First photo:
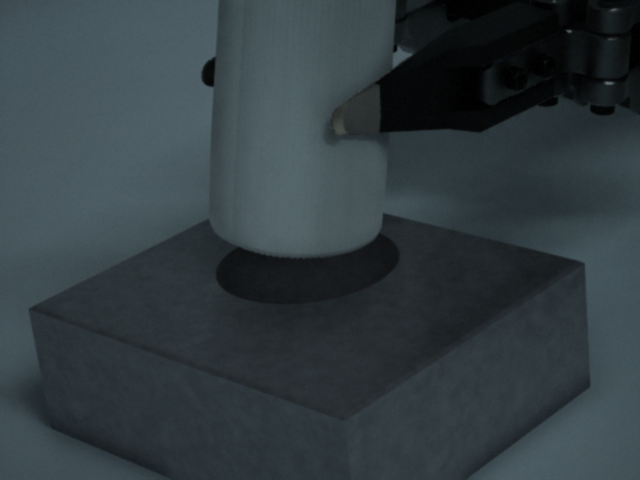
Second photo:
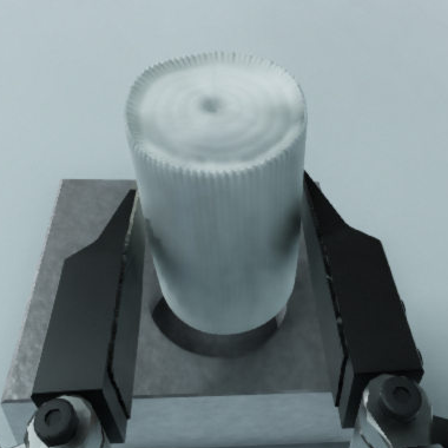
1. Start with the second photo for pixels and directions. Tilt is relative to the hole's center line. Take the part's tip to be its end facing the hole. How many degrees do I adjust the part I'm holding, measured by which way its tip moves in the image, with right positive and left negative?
-6°
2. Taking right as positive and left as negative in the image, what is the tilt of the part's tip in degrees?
6°
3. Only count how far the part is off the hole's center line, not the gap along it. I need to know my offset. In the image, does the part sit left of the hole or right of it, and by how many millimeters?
Right of it, 2.2 mm
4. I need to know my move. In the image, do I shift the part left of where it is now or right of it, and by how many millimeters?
Left of it, 2.2 mm
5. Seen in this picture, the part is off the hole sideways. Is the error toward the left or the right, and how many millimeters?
Toward the right, 2.2 mm
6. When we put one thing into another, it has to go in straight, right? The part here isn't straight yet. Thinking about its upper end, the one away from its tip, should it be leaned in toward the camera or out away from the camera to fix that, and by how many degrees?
Out away from the camera, 7 degrees.
